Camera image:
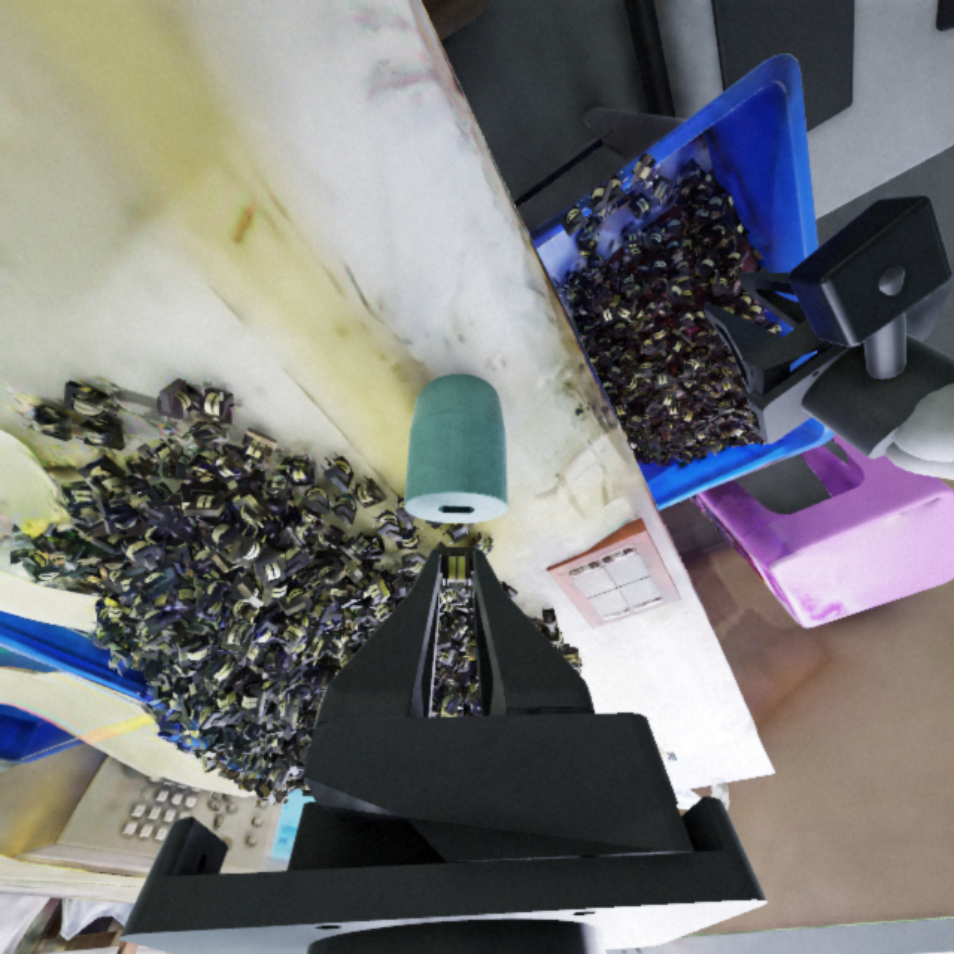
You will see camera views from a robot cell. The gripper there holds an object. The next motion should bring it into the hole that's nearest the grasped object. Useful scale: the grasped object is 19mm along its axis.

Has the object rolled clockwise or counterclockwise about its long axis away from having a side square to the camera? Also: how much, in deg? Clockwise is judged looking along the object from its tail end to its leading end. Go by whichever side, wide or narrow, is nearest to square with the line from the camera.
0 deg
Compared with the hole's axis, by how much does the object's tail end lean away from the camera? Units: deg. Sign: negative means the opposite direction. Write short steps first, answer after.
If it were straight, the object would be seen about 78° from end-on
It's seen about 70° from end-on
Its tail end leans 78 - 70 = 8° towards the camera, so its leading end points away from the camera
So: -8
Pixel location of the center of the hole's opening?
(456, 509)
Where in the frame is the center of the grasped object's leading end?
(457, 548)
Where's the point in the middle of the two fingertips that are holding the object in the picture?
(456, 558)
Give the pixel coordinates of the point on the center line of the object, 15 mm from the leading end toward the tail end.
(456, 583)
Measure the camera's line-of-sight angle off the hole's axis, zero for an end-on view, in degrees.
73 deg
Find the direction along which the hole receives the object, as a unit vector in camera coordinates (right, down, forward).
[0.00, -0.93, 0.37]
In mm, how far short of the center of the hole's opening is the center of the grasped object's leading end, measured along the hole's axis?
16.4 mm
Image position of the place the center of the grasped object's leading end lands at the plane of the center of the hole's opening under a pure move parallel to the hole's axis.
(458, 511)
